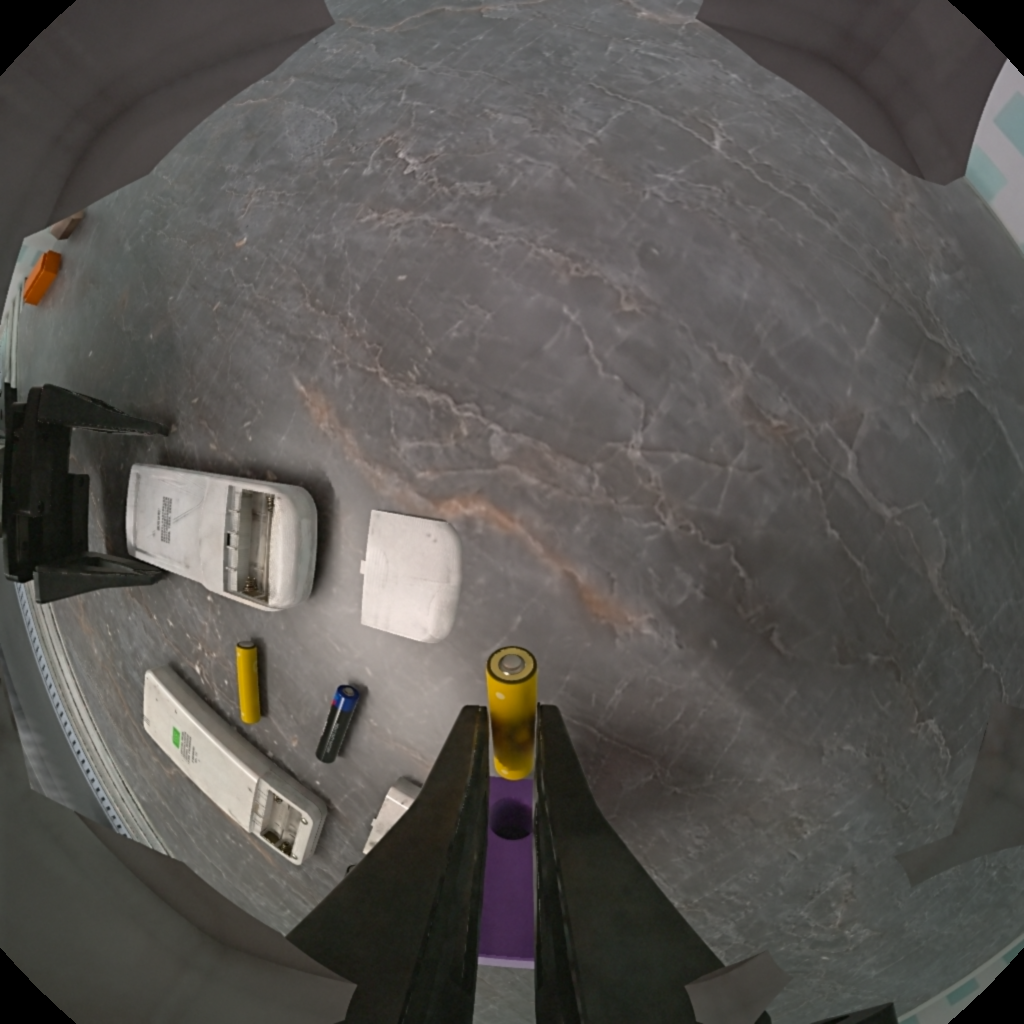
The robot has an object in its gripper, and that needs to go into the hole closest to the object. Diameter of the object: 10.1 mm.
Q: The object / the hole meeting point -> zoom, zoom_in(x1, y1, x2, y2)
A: zoom_in(390, 670, 630, 910)
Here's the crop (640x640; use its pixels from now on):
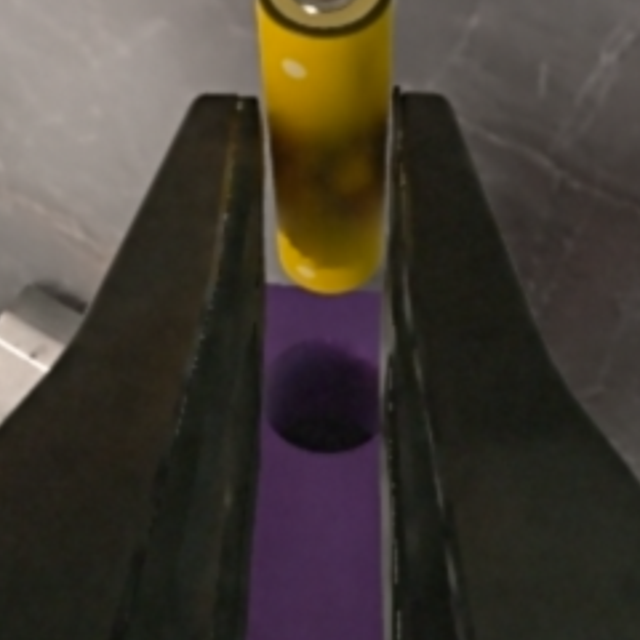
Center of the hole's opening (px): (327, 394)
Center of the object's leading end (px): (331, 254)
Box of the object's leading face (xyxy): [279, 212, 382, 298]
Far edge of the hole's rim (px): (328, 337)
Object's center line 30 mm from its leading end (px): (327, 82)
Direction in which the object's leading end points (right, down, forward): [0.01, 0.86, 0.51]
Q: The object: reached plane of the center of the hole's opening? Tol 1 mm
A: No
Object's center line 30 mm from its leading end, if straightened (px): (335, 77)
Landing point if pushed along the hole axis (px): (329, 354)
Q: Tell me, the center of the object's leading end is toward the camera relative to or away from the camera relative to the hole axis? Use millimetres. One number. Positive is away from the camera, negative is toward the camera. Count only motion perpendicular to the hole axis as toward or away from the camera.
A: 5.2
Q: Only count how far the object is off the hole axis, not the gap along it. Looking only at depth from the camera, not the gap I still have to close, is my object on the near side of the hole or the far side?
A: It's on the far side.
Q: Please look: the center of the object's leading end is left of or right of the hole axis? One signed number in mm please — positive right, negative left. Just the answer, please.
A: 0.1
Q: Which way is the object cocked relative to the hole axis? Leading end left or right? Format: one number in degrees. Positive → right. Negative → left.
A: 1
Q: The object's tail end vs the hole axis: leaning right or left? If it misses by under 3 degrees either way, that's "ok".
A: ok
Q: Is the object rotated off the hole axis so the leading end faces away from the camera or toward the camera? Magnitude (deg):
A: Away, 1 degree
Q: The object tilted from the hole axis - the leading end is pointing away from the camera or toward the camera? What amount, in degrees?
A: Away, 1 degree
